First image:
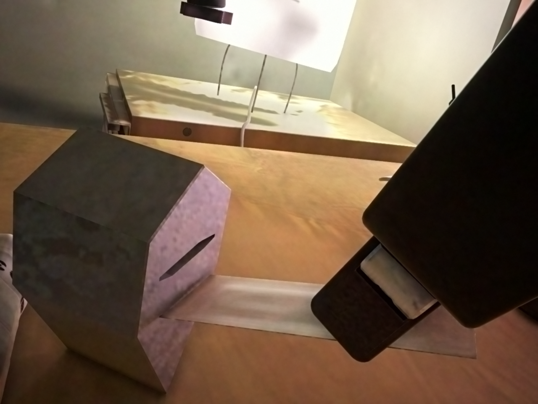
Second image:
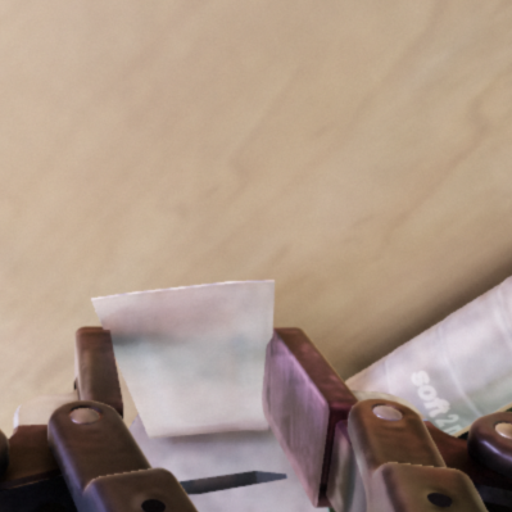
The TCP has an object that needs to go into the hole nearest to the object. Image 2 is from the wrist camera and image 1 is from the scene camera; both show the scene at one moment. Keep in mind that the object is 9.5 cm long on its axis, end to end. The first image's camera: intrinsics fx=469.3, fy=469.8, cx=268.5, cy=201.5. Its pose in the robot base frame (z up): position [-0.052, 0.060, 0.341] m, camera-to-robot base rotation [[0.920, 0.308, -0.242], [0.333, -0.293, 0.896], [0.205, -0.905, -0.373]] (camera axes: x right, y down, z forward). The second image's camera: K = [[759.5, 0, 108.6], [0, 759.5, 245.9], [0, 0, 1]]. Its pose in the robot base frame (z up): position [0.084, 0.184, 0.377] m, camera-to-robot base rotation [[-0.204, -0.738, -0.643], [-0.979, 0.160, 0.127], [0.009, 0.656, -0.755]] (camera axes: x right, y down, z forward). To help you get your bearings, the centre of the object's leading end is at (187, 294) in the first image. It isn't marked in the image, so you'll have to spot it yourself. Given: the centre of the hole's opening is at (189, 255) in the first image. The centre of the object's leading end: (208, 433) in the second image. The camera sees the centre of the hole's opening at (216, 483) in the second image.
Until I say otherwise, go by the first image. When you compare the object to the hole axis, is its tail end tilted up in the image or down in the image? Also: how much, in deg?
14° up

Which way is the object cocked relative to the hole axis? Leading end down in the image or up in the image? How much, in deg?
14° down
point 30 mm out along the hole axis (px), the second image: (203, 421)
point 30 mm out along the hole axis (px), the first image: (269, 285)

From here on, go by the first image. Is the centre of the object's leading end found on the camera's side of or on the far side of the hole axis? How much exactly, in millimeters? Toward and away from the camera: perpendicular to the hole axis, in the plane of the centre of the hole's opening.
9.8 mm to the far side
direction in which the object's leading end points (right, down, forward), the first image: [-0.93, -0.02, 0.37]
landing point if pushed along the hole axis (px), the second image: (208, 435)

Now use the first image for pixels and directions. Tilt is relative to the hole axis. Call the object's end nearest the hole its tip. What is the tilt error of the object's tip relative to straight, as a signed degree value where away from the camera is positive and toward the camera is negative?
+12°

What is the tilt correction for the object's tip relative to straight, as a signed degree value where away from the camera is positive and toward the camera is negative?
-12°

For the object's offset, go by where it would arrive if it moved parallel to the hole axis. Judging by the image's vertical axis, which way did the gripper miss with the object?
Down

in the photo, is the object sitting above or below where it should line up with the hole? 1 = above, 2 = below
2
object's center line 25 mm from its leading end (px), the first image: (250, 301)
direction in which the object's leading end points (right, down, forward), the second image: [0.17, 0.50, 0.85]
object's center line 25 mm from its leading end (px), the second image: (203, 406)
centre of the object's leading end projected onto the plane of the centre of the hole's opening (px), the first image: (184, 293)
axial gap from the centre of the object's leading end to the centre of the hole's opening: 1.2 mm

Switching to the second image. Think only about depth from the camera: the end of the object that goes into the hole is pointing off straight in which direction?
Away from the camera

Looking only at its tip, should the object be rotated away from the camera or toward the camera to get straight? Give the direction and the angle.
Toward the camera, 18°
